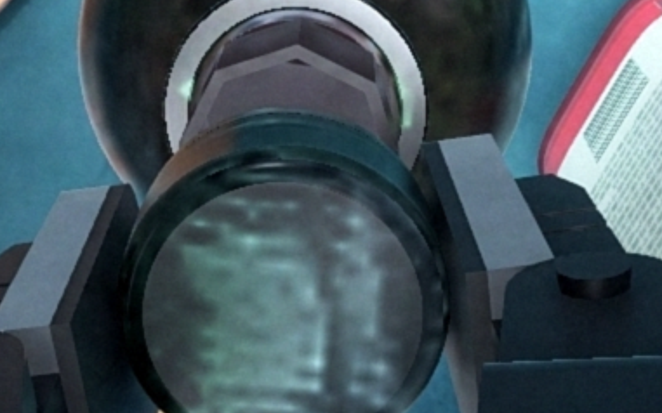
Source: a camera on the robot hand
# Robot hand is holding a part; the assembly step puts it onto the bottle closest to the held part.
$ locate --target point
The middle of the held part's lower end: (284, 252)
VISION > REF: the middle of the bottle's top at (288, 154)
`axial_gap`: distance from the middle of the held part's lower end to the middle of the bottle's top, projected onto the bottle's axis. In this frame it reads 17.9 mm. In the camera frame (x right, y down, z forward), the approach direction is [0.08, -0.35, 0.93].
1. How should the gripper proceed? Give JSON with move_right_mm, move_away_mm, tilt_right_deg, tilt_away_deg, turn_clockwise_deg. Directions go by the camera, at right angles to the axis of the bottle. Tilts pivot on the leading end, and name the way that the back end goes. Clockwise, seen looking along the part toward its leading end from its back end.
{"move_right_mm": -0.8, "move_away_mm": -4.6, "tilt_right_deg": -1, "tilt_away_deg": 3, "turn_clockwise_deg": 0}
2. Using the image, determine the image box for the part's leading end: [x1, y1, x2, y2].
[137, 106, 433, 388]
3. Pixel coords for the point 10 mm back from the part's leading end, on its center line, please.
(283, 284)
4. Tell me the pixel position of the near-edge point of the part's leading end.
(302, 106)
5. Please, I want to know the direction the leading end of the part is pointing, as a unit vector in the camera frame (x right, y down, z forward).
[0.05, -0.30, 0.95]
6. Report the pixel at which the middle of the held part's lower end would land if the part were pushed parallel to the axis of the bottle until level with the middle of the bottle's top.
(291, 195)
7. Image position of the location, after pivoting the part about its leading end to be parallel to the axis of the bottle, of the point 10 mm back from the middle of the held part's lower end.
(280, 290)
